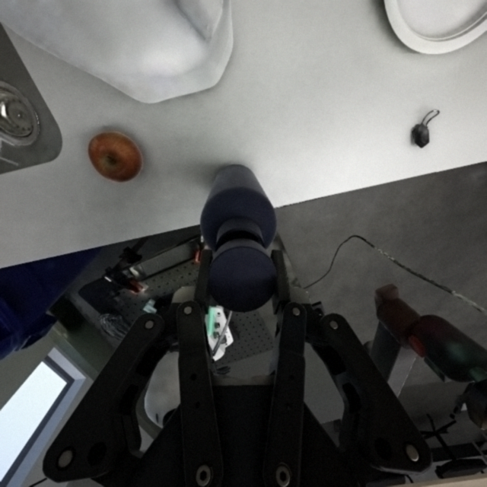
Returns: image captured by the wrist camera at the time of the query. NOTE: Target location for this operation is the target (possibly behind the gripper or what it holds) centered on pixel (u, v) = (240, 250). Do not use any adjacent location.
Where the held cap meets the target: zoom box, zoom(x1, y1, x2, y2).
zoom(160, 200, 290, 330)
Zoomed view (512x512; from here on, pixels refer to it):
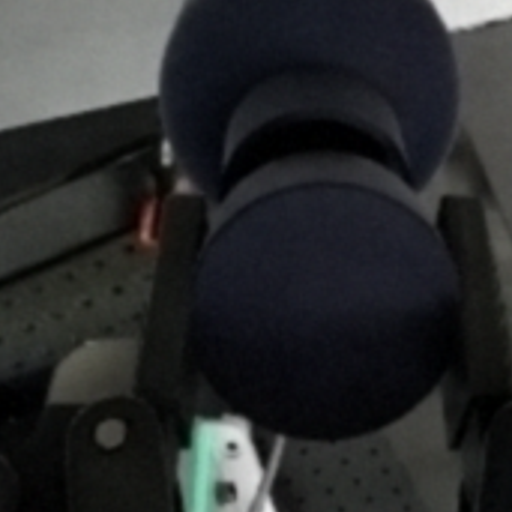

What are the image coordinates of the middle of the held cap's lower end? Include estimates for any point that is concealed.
[321, 262]

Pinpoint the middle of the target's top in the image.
[316, 196]

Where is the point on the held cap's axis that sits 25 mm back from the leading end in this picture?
[324, 314]

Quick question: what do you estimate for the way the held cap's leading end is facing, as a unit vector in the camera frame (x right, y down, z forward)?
[-0.03, -0.21, 0.98]

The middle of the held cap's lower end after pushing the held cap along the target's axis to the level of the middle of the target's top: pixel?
[319, 234]

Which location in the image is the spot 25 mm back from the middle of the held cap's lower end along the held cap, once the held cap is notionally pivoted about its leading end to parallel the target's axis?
[327, 353]

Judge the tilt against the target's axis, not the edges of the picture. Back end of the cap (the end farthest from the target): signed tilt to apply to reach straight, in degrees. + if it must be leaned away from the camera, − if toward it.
16°

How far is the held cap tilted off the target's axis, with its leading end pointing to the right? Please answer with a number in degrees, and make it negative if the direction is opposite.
0

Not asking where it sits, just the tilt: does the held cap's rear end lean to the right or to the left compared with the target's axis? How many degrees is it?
0°

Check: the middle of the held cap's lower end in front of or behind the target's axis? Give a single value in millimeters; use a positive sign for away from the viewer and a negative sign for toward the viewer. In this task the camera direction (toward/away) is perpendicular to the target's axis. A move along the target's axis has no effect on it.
8.6

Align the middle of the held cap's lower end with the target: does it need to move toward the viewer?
yes
